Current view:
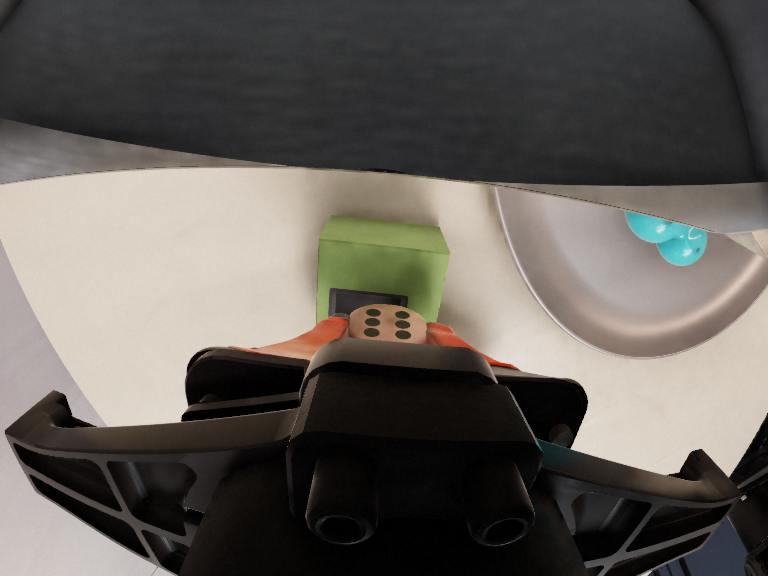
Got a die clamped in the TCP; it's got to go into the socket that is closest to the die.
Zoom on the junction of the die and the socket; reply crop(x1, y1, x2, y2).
crop(310, 210, 520, 420)
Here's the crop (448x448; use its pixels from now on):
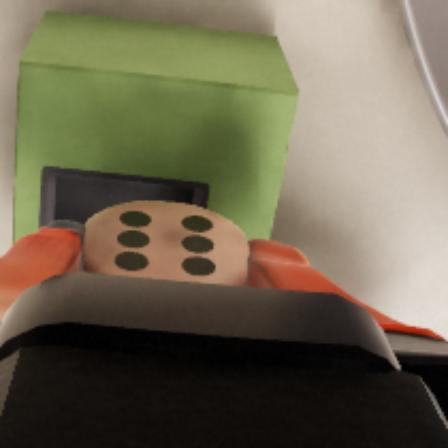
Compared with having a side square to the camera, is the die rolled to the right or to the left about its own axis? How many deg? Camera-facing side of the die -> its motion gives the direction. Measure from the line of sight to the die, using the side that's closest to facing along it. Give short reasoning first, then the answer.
Across its leading end, its midline runs from [87, 259] to [233, 271]
Square to the camera, that would run from [87, 262] to [234, 268]
So it's rolled about 3° to the right
So: right, 3°
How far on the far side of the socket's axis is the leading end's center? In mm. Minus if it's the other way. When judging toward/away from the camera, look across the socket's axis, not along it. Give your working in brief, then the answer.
Leading end at [160, 265], socket at [118, 248]
Gap along the axis ≈ 10.6 mm
Pushed straight in, it lands at [161, 235]
Its miss has a component of 15.1 px nearer to the camera
Scale that way ≈ 4.24 px/mm
Offset = 15.1 / 4.24 = 3.6 mm
So: -3.6
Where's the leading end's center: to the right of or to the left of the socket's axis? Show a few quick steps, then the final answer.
Leading end at [160, 265], socket at [118, 248]
Gap along the axis ≈ 10.6 mm
Pushed straight in, it lands at [161, 235]
Its miss has a component of 41.8 px to the right
Scale that way ≈ 5.03 px/mm
Offset = 41.8 / 5.03 = 8.3 mm
So: right
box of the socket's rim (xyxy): [41, 172, 203, 316]
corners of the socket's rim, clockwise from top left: [48, 172], [203, 188], [182, 316], [41, 301]
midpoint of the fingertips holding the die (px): [161, 277]
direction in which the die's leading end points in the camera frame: [0.02, -0.46, 0.89]
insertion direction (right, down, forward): [0.01, -0.45, 0.89]
